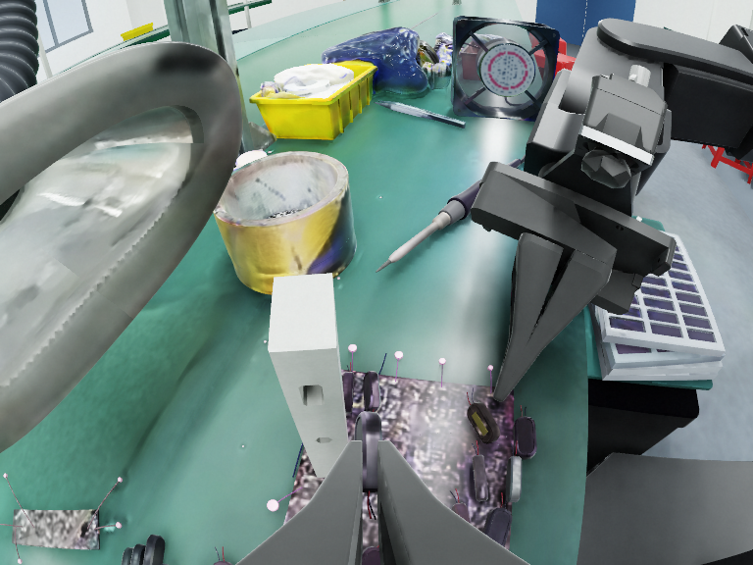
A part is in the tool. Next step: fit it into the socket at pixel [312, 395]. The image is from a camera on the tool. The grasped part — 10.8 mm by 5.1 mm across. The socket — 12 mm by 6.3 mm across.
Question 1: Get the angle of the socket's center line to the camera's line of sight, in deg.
62
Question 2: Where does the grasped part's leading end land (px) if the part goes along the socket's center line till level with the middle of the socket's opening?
(364, 391)
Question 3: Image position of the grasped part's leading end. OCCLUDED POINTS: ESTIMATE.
(367, 413)
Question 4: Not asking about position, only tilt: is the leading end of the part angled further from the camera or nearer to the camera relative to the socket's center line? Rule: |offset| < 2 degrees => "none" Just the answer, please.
Nearer
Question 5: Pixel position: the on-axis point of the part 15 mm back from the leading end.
(368, 467)
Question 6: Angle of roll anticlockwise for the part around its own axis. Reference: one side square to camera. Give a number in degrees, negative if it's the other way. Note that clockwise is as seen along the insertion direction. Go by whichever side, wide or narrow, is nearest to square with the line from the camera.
-14
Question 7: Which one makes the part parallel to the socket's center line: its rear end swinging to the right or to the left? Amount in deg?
5 degrees right
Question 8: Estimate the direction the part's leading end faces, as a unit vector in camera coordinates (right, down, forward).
[-0.02, -0.77, 0.63]
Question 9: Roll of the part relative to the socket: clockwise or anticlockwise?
Clockwise
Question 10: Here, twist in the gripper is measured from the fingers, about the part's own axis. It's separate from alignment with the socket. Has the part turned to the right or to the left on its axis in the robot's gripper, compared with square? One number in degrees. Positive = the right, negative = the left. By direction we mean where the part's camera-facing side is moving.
+14
